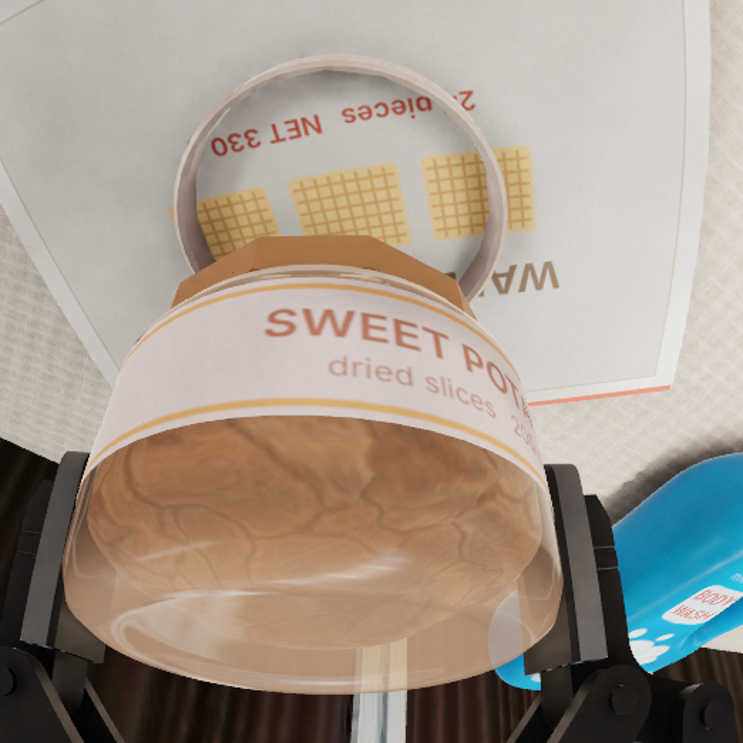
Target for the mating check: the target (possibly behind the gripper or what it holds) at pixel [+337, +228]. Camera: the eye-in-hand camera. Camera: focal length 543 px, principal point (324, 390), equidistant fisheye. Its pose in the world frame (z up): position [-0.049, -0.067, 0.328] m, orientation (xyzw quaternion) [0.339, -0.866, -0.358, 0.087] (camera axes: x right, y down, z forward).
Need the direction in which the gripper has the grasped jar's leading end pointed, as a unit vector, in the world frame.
[0.11, -0.03, -0.99]

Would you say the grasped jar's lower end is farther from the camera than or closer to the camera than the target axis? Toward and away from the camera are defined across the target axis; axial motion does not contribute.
farther

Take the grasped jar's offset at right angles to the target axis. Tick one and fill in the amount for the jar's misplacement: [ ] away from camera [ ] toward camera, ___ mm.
Away from camera, 22.8 mm

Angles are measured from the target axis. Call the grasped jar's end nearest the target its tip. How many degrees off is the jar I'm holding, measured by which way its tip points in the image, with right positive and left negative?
-4°

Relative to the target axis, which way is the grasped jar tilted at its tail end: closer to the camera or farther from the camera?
farther

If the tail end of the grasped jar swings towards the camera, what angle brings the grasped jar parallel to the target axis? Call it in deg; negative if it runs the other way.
5

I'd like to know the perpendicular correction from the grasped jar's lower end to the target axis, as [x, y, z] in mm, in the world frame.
[14.0, -18.1, 0.0]
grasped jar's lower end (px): (321, 374)
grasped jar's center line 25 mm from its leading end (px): (317, 467)
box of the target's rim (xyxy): [182, 72, 495, 350]
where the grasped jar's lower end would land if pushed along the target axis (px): (331, 304)
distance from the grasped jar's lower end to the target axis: 22.8 mm
